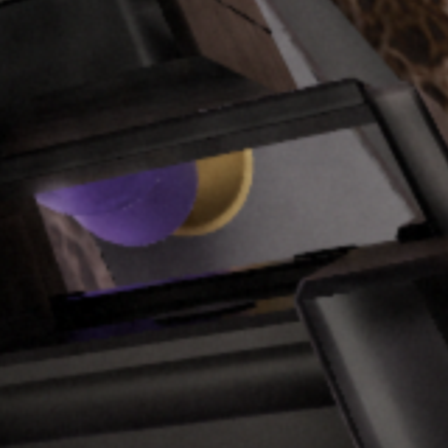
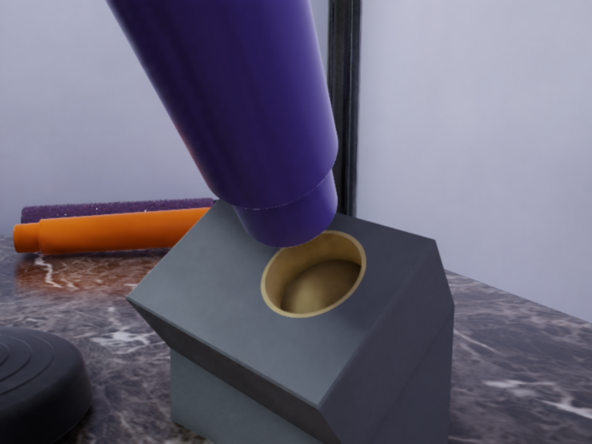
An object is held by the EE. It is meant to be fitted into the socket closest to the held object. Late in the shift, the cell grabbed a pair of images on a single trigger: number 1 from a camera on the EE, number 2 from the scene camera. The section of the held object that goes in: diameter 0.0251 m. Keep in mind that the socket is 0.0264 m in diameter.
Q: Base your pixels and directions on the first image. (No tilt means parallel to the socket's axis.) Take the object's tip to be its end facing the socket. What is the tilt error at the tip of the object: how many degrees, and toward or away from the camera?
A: 9° toward the camera

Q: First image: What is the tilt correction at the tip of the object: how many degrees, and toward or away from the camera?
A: 9° away from the camera

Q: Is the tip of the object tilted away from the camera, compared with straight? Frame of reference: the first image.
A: No

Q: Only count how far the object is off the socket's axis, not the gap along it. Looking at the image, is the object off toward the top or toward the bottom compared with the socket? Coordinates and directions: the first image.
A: It's off toward the bottom of the image.

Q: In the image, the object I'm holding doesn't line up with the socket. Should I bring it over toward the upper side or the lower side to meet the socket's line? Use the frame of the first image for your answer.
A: upper

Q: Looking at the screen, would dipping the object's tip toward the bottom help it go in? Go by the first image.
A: No

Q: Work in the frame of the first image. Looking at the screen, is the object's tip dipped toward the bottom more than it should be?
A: Yes

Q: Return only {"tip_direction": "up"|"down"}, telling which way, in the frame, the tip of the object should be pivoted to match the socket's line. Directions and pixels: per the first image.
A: {"tip_direction": "up"}
